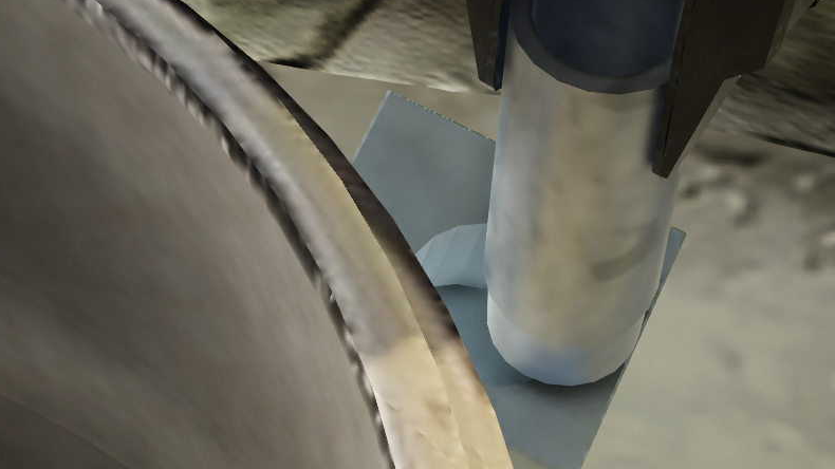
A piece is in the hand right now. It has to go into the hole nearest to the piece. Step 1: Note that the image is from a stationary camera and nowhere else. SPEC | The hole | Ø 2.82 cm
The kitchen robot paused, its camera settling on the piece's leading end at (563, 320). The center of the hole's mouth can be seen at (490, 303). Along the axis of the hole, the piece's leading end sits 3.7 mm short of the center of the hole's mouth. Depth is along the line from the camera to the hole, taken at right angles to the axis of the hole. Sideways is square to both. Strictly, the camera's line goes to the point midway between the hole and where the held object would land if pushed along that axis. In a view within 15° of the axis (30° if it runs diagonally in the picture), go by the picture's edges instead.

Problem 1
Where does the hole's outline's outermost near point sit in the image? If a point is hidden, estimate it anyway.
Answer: (453, 374)
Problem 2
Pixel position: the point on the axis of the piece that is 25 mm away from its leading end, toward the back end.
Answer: (576, 231)
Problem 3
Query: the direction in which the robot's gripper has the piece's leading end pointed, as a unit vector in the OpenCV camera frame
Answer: [-0.01, 0.54, 0.84]
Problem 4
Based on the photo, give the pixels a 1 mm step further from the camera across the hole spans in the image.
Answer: 5.5
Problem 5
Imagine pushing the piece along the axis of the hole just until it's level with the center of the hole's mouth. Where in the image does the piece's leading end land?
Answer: (558, 330)
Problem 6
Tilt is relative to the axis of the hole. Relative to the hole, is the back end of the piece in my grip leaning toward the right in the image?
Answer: No
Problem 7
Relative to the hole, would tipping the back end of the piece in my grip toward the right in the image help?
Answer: Yes
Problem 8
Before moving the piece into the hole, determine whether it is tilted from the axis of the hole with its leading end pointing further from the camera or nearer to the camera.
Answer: nearer
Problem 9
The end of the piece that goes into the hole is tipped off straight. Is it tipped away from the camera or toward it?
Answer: toward
